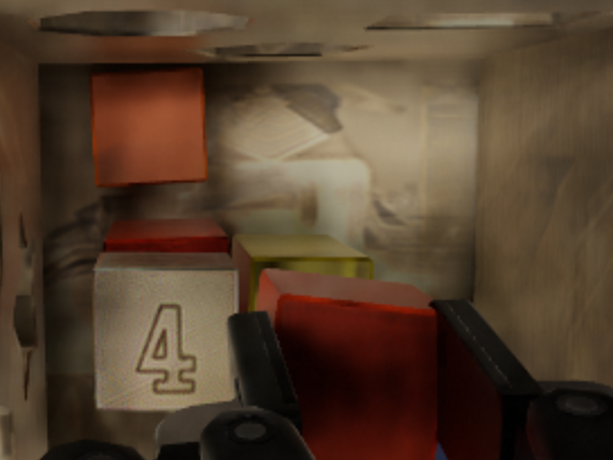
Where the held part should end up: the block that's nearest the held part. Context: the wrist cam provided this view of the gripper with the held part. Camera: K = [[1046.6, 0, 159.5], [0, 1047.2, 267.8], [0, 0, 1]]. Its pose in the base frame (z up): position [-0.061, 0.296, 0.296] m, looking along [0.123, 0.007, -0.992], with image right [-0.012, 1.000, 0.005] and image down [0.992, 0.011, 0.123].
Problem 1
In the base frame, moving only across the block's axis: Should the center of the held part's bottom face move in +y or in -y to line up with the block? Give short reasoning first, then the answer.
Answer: Move right ≈ 3.5 mm, along [-0.01, 1.00, 0.00]
Move down in the image ≈ 1.6 mm, along [1.00, 0.01, 0.00]
y: 3.5 × 1.0 + 1.6 × 0.01 = 3.5 mm
Final answer: +y
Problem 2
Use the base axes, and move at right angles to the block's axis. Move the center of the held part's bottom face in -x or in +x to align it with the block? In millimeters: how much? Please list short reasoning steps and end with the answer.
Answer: Move right ≈ 3.5 mm, along [-0.01, 1.00, 0.00]
Move down in the image ≈ 1.6 mm, along [1.00, 0.01, 0.00]
x: 3.5 × -0.01 + 1.6 × 1.0 = 1.6 mm
Final answer: 1.6 mm +x
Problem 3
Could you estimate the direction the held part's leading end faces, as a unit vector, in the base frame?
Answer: [-0.04, 0.00, -1.00]
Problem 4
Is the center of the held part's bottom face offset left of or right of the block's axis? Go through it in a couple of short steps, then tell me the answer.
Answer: Leading end at (327, 351), block at (310, 318)
Gap along the axis ≈ 44.5 mm
Pushed straight on, it lands at (295, 311)
Its miss has a component of 15.5 px left
Scale that way ≈ 4.41 px/mm
Offset = 15.5 / 4.41 = 3.5 mm
Final answer: left
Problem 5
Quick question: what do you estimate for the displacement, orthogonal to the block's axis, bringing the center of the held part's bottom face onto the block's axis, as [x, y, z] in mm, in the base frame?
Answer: [1.6, 3.5, 0.0]
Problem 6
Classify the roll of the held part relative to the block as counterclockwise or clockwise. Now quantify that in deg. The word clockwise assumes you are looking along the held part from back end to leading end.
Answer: 6 degrees clockwise
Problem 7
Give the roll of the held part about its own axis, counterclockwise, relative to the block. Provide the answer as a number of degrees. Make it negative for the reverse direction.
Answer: -6
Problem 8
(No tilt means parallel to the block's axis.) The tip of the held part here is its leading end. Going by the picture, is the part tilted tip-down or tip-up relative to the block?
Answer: tip-up
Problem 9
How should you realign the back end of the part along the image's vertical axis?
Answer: Tilt it up
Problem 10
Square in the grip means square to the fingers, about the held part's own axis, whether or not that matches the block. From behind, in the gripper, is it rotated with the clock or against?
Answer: with
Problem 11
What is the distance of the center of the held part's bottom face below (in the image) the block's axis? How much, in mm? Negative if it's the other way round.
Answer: -1.6
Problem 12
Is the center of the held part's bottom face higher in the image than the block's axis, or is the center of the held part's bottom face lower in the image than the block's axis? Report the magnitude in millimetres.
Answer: 1.6 mm higher
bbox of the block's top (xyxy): [247, 255, 375, 380]
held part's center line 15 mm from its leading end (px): (342, 372)
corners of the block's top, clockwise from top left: (250, 255), (375, 257), (370, 380), (247, 379)
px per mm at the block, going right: 4.4
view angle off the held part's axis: 17 degrees
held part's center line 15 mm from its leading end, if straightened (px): (342, 369)
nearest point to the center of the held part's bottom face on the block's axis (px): (346, 359)
